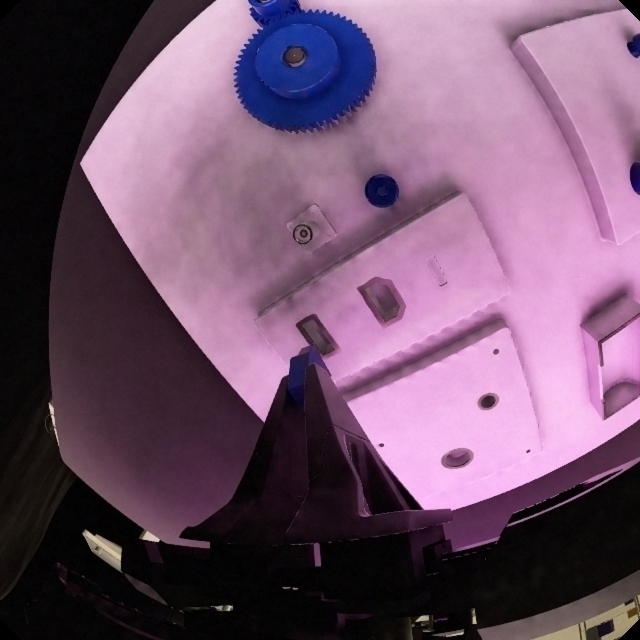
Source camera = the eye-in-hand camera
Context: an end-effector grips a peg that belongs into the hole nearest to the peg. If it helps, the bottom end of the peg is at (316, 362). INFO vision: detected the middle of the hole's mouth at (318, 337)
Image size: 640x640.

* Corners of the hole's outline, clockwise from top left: (300, 325), (313, 318), (335, 349), (323, 355)
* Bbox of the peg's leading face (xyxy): [301, 343, 331, 379]
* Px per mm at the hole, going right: 2.0
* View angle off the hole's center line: 30 deg
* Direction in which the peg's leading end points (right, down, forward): [0.20, -0.40, 0.89]
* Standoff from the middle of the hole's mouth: 10.6 mm
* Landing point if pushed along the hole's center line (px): (321, 350)
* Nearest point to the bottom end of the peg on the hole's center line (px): (313, 348)
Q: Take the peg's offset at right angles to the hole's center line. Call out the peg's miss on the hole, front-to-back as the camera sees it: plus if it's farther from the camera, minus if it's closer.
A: +6.3 mm
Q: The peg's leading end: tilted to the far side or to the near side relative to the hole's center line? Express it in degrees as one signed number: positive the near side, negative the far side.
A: 0
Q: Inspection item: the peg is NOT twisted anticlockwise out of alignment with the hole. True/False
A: True
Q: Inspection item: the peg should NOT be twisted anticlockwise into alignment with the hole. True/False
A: False
